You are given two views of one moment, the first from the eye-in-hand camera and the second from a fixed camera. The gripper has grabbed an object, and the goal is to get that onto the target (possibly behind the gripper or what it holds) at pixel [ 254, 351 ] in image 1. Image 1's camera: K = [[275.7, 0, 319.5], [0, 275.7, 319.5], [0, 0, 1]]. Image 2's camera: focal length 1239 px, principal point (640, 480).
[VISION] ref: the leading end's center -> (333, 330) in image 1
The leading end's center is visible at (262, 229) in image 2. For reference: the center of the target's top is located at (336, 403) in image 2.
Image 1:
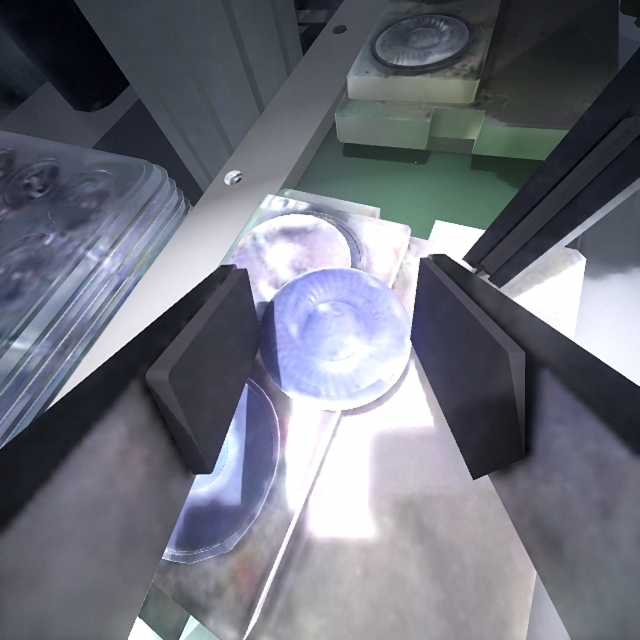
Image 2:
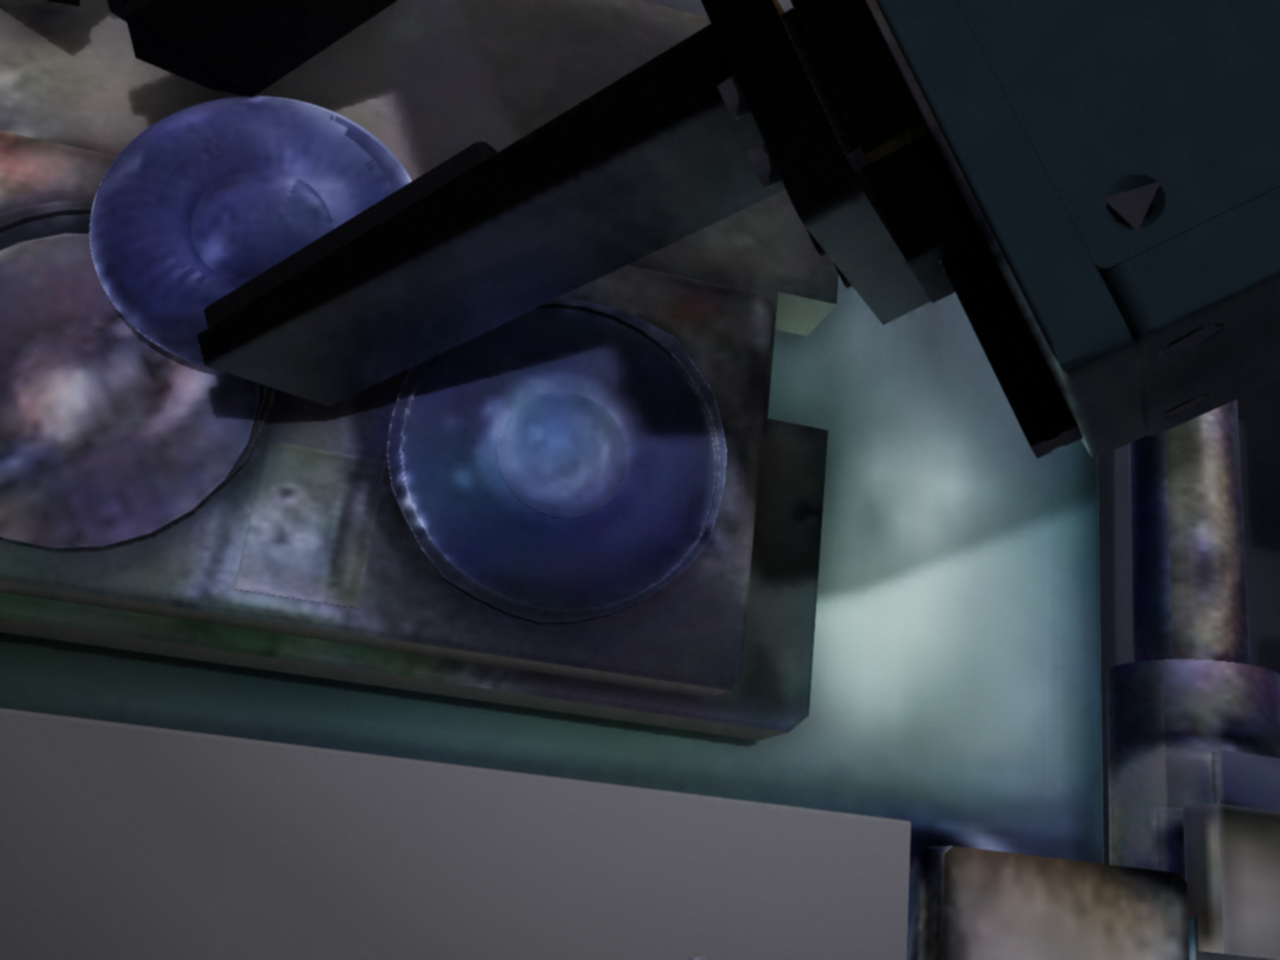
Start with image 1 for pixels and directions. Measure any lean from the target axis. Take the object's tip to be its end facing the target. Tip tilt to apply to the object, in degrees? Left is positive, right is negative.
-5.3°
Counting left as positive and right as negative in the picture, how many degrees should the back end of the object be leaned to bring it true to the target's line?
5.3°
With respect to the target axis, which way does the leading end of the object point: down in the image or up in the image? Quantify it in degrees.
0.5° down
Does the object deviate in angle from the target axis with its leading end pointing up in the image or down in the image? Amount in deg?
0.5° down
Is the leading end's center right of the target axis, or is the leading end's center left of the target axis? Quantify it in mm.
26.0 mm right
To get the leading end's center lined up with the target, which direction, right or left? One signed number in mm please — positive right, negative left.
-26.0
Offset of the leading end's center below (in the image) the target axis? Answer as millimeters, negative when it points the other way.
-3.8
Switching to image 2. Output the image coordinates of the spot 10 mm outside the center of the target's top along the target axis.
(336, 378)
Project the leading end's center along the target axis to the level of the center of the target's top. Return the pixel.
(264, 243)
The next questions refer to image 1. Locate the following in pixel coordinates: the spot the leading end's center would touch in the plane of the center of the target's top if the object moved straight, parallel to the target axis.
(335, 335)
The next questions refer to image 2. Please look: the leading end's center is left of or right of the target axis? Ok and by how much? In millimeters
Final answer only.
8.5 mm left
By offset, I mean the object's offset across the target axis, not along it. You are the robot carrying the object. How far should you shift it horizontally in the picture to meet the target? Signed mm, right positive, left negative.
+8.5 mm
